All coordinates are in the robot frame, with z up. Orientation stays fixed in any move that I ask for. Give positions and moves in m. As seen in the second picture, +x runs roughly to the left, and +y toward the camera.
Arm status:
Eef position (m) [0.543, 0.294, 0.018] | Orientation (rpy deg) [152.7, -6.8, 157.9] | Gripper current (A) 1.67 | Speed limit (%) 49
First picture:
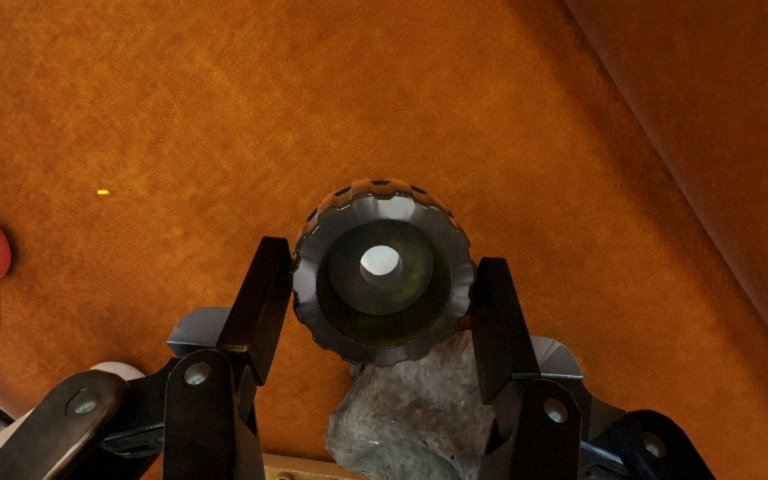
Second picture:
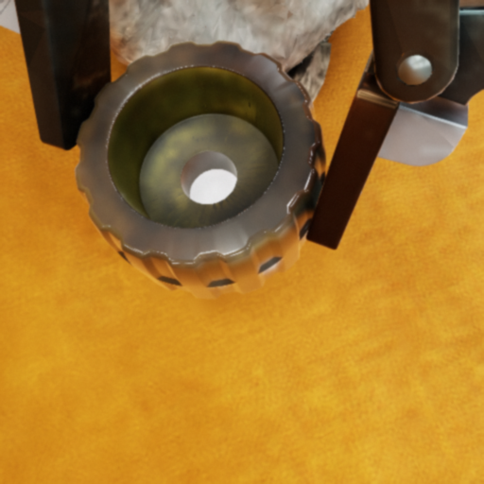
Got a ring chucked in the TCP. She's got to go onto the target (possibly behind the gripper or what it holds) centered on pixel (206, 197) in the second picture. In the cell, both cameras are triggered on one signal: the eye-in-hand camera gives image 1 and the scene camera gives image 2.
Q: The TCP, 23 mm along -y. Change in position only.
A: [0.000, -0.023, 0.000]
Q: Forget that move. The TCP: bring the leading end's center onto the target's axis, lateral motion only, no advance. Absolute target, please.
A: [0.546, 0.292, 0.018]
